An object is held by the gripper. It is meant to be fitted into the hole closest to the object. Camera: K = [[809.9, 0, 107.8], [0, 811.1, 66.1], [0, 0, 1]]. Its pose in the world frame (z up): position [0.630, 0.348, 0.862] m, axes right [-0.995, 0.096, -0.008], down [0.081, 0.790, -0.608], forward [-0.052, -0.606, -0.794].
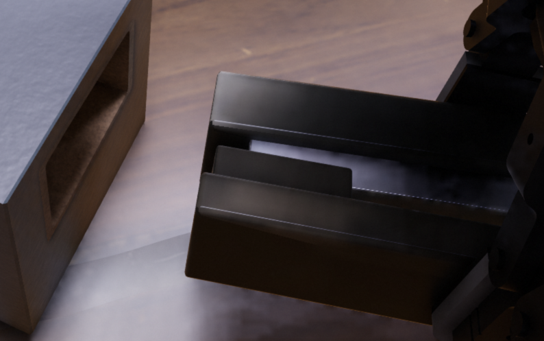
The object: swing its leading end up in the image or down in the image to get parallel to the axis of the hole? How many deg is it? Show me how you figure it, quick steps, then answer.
Leading end at [201, 168]
50 mm back along its center line: [377, 200]
If it were straight, that would be at [372, 234]
The difference has a component of 34.4 px up in the image
At about 3.61 px/mm, that's 34.4 / 3.61 = 9.5 mm
Its rear end leans asin(9.5 / 50) = 11° that way, so its leading end points down in the image
So: Up, 11°

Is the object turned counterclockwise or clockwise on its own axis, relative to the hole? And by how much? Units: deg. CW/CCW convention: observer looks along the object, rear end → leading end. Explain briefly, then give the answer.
Across its leading end, its midline runs from [189, 246] to [212, 101]
Matched to the hole, that would run from [188, 250] to [213, 96]
So it's rolled about 5° clockwise
So: Clockwise, 5°

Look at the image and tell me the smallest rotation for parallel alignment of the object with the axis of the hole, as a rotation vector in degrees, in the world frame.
[0, 0, -13]

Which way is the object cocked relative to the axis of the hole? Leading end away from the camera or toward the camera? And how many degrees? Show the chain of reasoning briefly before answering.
If it were straight, the object would be seen about 83° from end-on
It's seen about 90° from end-on
Its rear end leans 90 - 83 = 7° away from the camera, so its leading end points toward the camera
So: Toward, 7°

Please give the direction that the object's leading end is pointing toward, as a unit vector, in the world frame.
[0.95, -0.30, 0.00]

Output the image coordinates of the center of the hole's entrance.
[91, 126]

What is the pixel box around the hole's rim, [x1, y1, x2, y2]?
[45, 23, 129, 229]

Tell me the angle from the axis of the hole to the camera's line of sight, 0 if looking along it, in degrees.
75°

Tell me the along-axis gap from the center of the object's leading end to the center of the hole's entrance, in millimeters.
35.5 mm

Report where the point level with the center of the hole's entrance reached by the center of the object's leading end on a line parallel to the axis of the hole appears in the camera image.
[91, 125]

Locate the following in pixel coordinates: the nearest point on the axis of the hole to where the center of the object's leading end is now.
[201, 168]
